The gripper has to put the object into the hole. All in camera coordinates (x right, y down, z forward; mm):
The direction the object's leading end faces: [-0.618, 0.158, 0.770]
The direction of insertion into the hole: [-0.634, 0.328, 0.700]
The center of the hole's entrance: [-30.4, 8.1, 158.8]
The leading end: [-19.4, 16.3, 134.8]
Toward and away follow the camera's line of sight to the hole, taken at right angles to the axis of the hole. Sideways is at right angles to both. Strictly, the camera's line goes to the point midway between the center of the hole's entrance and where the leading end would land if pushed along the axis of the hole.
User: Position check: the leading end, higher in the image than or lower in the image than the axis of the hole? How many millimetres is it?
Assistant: lower, 12.3 mm
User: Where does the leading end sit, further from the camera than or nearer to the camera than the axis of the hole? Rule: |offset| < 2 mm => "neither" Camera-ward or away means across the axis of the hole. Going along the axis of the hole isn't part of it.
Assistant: nearer
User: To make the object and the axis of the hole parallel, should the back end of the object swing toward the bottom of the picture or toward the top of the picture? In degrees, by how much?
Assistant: up, 8°
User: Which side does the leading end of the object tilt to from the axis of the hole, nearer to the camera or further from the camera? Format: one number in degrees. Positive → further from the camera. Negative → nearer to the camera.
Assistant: 7
